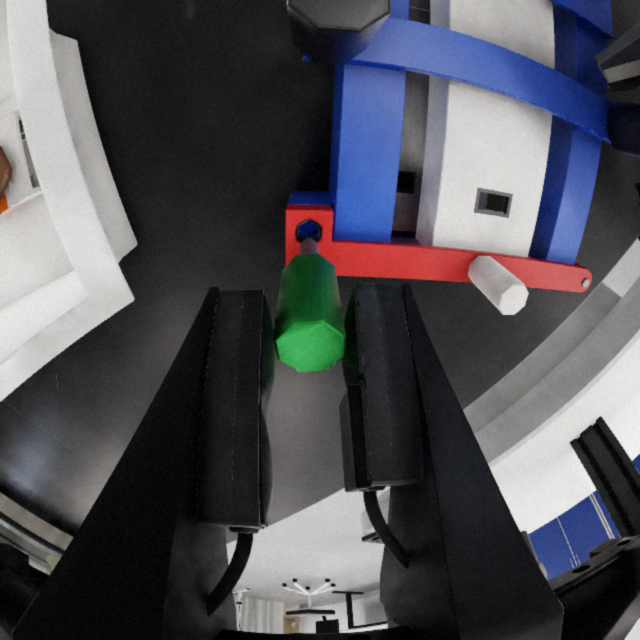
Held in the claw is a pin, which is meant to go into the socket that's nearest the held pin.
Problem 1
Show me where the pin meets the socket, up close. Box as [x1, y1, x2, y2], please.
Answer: [270, 200, 370, 300]
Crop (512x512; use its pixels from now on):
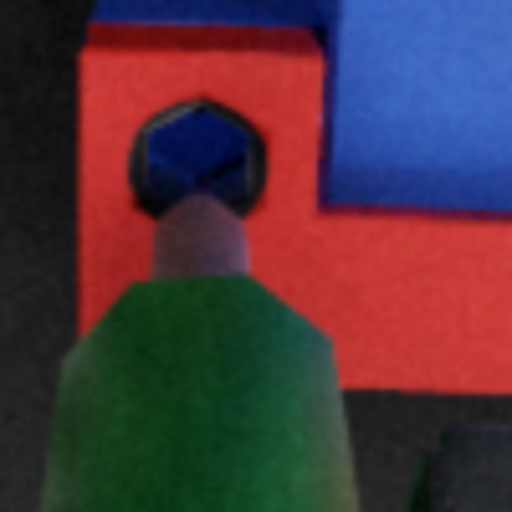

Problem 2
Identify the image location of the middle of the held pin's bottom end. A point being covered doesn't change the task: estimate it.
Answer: (199, 212)

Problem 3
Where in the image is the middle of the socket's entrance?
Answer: (198, 168)

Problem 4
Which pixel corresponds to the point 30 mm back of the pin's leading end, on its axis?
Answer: (201, 449)

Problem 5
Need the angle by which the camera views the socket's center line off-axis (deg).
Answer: 16°

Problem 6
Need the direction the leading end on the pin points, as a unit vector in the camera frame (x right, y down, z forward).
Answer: [-0.03, -0.60, 0.80]

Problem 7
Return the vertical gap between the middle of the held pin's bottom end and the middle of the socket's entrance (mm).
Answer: 3.1 mm

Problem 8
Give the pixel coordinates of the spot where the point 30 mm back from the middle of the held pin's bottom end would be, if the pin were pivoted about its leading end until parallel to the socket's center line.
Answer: (201, 399)

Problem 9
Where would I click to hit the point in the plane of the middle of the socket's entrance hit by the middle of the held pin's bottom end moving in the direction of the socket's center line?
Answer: (199, 198)

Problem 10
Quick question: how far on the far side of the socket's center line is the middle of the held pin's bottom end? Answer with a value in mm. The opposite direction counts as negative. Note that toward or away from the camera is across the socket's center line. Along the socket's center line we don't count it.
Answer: 2.1

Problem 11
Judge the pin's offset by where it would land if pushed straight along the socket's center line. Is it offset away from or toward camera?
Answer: Away

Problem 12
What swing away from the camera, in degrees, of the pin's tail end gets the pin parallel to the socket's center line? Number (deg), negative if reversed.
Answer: -5

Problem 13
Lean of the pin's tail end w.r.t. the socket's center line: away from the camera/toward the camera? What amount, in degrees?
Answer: Away, 5°
